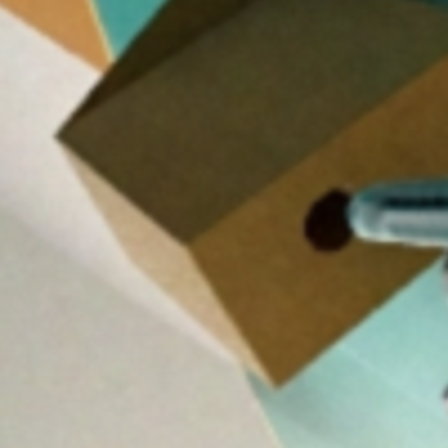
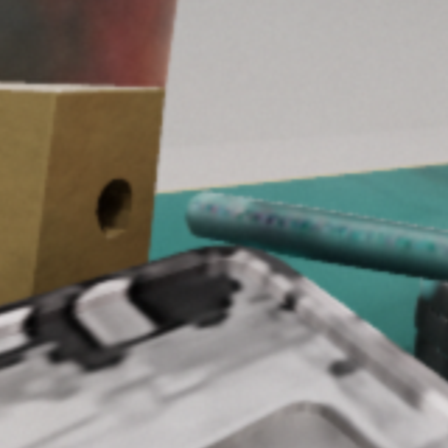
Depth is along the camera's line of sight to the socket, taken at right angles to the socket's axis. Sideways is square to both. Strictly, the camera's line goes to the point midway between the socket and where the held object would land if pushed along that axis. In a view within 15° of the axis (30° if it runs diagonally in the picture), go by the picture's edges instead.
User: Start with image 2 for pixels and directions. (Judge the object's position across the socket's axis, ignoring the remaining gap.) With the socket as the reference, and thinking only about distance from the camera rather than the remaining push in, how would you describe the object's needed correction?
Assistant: Closer to the camera
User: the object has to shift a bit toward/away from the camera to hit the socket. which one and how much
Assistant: toward, 4.8 mm
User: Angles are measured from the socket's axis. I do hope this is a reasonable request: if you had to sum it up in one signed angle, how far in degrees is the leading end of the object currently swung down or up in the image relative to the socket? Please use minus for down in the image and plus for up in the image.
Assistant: +5°
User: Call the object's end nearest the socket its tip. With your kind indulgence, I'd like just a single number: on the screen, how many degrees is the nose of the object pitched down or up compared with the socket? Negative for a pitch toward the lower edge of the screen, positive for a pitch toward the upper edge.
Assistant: +5°
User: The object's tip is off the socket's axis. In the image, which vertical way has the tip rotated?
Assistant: Up
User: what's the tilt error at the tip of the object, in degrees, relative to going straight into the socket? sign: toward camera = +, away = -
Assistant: +15°
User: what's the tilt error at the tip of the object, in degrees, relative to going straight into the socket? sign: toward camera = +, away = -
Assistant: +15°
